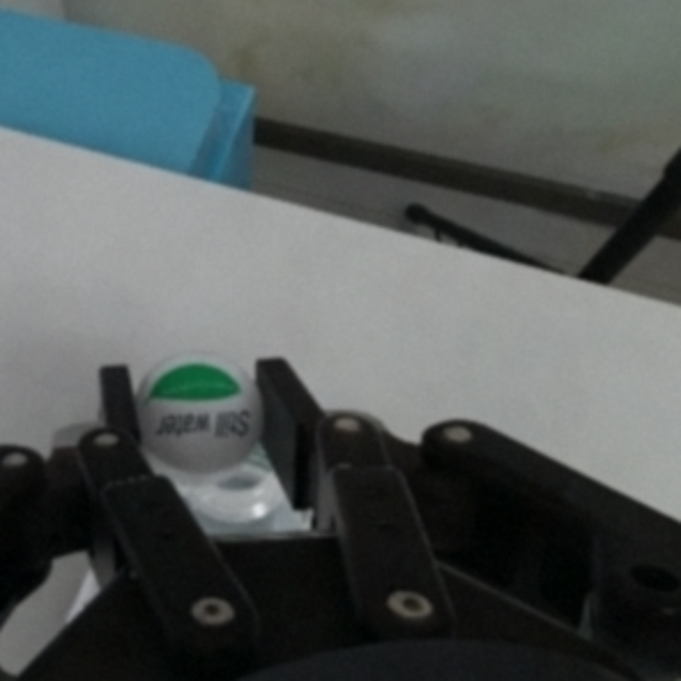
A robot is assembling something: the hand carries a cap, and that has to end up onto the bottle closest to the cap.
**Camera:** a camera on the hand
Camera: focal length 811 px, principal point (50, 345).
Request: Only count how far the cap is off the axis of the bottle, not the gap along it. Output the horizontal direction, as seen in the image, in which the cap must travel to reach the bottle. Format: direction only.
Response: right

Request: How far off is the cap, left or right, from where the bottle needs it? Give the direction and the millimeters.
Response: 10.3 mm left

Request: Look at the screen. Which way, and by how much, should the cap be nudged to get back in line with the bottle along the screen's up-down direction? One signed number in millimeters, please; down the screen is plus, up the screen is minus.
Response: +5.8 mm

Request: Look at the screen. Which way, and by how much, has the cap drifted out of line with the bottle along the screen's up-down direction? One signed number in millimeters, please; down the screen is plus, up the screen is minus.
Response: -5.8 mm

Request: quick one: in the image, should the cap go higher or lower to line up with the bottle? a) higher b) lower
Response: b

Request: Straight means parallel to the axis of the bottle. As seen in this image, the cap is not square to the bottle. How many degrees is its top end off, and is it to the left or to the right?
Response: 9 degrees, to the right

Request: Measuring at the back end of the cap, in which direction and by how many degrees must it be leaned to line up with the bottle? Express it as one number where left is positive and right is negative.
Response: +9°
